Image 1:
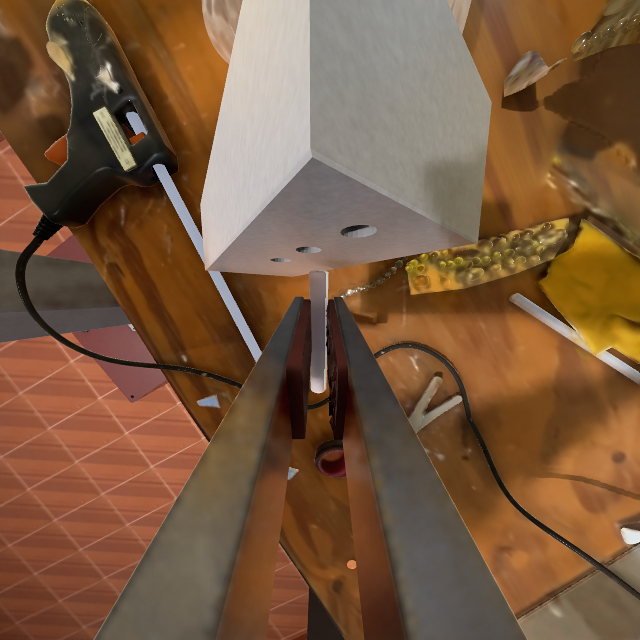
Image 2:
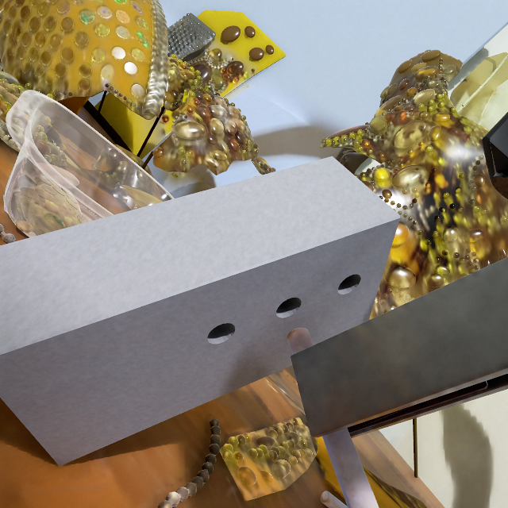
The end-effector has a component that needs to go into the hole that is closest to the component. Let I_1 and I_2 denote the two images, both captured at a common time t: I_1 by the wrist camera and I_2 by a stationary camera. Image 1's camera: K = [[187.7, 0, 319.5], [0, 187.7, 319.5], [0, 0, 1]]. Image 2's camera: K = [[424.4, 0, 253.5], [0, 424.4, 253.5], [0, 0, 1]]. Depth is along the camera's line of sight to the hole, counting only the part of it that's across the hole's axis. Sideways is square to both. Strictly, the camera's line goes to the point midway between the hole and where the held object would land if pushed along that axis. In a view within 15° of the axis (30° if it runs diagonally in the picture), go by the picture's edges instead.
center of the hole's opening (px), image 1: [308, 250]
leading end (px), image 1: [318, 271]
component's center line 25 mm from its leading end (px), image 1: [318, 332]
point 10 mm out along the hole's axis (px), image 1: [308, 278]
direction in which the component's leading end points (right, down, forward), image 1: [0.00, -0.95, -0.32]
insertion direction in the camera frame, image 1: [0.00, -0.99, -0.12]
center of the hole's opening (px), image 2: [288, 307]
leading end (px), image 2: [297, 332]
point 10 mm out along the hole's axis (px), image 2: [304, 331]
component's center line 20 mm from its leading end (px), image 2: [319, 392]
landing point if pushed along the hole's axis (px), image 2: [286, 317]
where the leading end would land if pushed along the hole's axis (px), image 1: [318, 252]
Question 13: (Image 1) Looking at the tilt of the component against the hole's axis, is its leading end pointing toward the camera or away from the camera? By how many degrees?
12.0 degrees toward
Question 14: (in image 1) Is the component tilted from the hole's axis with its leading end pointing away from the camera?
no
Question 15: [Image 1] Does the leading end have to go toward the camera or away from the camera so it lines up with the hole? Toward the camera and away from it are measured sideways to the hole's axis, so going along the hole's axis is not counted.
toward
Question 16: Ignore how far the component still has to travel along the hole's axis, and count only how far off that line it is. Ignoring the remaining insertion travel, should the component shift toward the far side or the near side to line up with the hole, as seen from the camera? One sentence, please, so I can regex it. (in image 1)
It should shift toward the near side.
